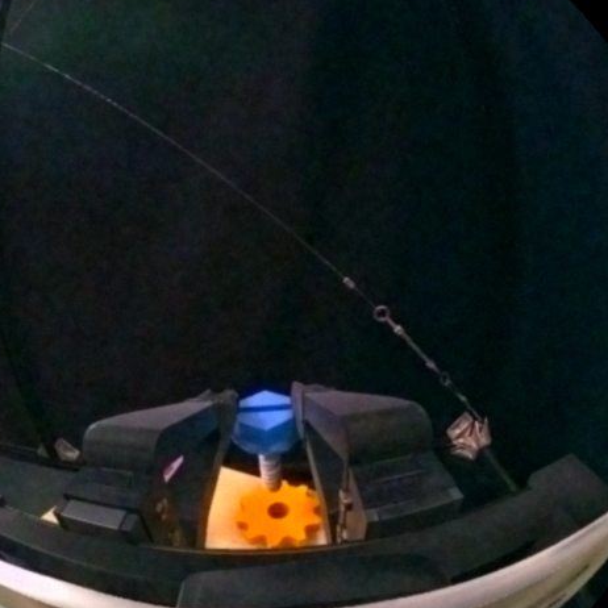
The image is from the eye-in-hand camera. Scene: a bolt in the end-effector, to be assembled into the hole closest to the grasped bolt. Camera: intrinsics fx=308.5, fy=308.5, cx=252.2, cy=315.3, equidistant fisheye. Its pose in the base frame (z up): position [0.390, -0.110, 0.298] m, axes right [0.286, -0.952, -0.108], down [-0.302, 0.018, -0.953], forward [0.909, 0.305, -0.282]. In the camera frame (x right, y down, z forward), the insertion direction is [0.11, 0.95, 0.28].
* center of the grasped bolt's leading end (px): (272, 484)
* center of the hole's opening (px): (278, 510)
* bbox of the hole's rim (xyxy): [267, 502, 289, 518]
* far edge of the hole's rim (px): (277, 502)
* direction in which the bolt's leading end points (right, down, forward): [0.09, 0.91, 0.39]
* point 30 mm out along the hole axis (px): (275, 479)
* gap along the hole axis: 25.1 mm
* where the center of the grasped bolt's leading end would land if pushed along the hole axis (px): (275, 510)
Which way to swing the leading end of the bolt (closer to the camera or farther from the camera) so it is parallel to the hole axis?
closer
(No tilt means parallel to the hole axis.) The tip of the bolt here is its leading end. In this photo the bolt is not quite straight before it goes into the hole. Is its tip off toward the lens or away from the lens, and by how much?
Away from the lens, 7°
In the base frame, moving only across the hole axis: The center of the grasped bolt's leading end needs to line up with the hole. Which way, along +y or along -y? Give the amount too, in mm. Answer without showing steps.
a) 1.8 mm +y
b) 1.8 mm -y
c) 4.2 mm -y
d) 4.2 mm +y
b
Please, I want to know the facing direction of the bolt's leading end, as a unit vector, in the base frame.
[0.11, 0.05, -0.99]
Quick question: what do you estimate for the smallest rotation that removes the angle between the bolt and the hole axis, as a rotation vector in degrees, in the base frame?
[-3, 6, 0]
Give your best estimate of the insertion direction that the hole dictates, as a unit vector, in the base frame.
[0.00, 0.00, -1.00]
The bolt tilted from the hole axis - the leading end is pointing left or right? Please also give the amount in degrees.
1 deg left
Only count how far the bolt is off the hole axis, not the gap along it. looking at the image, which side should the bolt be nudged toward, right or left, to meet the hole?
right
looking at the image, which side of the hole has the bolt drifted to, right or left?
left
